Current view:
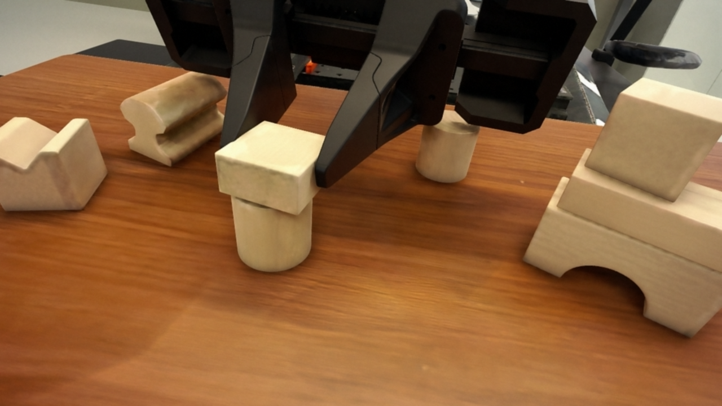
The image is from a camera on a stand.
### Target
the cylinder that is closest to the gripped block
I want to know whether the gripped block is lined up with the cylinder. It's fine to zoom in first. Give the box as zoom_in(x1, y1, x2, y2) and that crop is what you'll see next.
zoom_in(210, 80, 380, 250)
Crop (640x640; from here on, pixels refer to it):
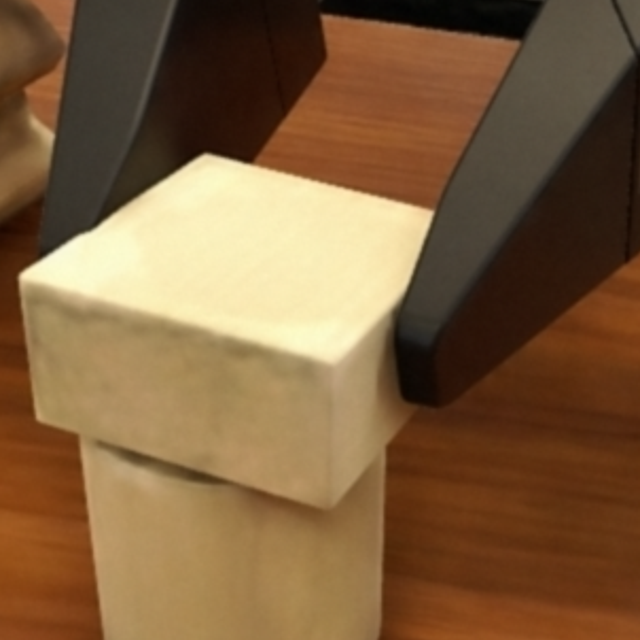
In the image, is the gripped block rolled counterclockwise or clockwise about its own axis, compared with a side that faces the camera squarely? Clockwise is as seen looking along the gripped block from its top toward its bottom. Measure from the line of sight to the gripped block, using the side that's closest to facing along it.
Clockwise
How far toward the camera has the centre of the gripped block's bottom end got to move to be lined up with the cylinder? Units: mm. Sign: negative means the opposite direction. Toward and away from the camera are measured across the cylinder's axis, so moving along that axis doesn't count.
-2.5
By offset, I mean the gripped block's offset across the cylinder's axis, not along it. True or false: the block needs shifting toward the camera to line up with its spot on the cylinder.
False
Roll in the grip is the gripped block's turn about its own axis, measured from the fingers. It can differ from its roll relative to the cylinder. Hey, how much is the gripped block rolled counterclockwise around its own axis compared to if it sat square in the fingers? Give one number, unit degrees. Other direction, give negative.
-6
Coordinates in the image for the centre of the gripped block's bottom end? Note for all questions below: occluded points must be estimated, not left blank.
(263, 387)
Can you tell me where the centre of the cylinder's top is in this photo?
(234, 392)
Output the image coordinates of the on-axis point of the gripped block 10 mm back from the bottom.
(261, 293)
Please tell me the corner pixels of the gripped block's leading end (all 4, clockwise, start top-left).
(33, 423), (209, 284), (466, 355), (330, 515)
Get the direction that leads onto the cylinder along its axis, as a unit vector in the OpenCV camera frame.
[-0.09, 0.80, 0.59]
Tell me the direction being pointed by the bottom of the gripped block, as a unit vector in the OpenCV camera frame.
[-0.10, 0.81, 0.57]
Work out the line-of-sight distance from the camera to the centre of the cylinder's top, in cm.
14.2 cm
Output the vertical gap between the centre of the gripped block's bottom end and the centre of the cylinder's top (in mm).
2.1 mm
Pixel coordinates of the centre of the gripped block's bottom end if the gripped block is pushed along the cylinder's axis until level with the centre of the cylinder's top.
(264, 405)
